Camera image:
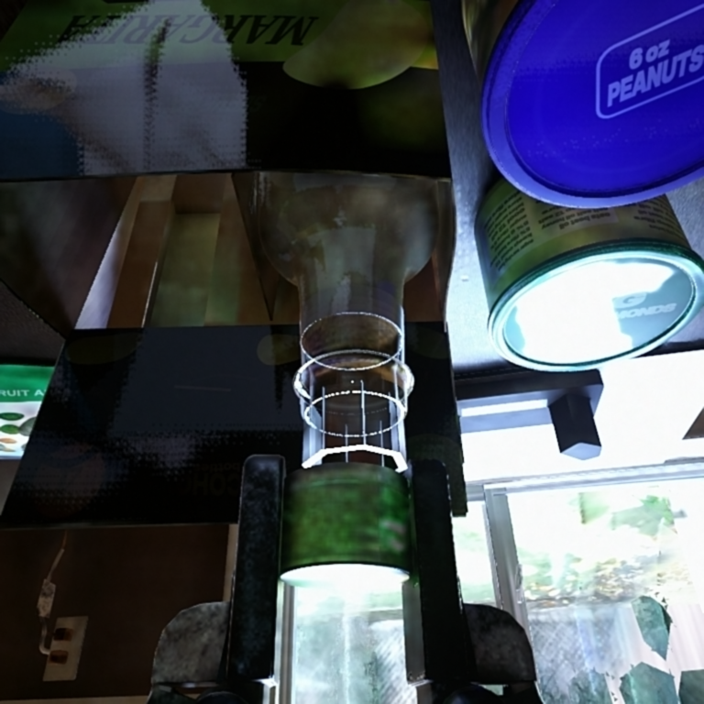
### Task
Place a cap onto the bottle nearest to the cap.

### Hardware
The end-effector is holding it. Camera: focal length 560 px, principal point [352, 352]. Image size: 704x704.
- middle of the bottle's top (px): [355, 466]
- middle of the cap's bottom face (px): [344, 485]
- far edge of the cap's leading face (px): [345, 505]
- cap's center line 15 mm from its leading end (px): [345, 563]
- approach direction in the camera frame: [-0.02, -0.84, 0.54]
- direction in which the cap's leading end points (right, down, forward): [-0.01, -0.84, 0.54]
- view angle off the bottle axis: 69°
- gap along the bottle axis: 2 mm
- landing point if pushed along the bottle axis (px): [344, 475]

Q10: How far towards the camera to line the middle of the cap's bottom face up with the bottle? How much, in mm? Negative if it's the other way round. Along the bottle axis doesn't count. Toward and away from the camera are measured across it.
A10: 5

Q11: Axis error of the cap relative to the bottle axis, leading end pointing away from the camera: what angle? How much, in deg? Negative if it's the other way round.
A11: 0

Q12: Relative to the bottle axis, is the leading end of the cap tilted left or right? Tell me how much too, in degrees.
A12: right, 1°
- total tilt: 1°
